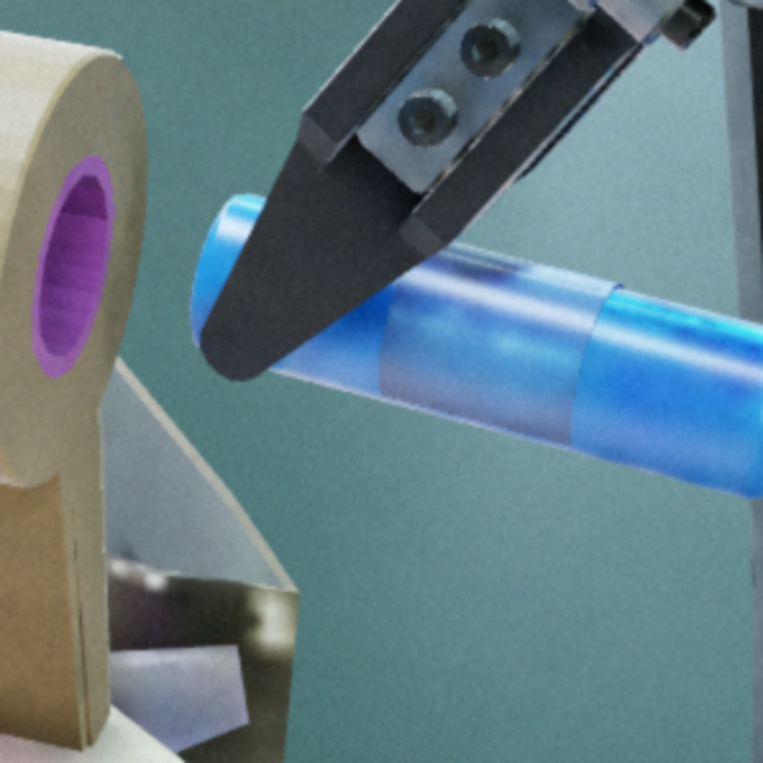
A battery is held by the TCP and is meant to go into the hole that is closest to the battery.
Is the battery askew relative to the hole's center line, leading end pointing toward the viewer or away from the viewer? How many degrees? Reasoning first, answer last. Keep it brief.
If it were straight, the battery would be seen about 74° from end-on
It's seen about 73° from end-on
Its rear end leans 74 - 73 = 1° toward the viewer, so its leading end points away from the viewer
=> 1 deg away
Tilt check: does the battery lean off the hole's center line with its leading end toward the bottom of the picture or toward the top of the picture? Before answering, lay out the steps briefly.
Leading end at [217, 271]
50 mm back along its center line: [657, 386]
If it were straight, that would be at [665, 355]
The difference has a component of 32.0 px toward the bottom of the picture
At about 9.48 px/mm, that's 32.0 / 9.48 = 3.4 mm
Its rear end leans asin(3.4 / 50) = 4° that way, so its leading end points toward the top of the picture
=> Up
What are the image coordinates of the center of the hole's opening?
[73, 269]
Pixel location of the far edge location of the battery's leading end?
[240, 275]
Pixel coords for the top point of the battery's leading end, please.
[238, 191]
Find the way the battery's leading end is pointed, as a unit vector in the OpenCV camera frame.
[-0.92, -0.24, 0.30]
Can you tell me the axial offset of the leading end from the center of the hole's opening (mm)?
16.2
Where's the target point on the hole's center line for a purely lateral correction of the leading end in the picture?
[213, 296]
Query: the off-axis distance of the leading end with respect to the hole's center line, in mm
2.8
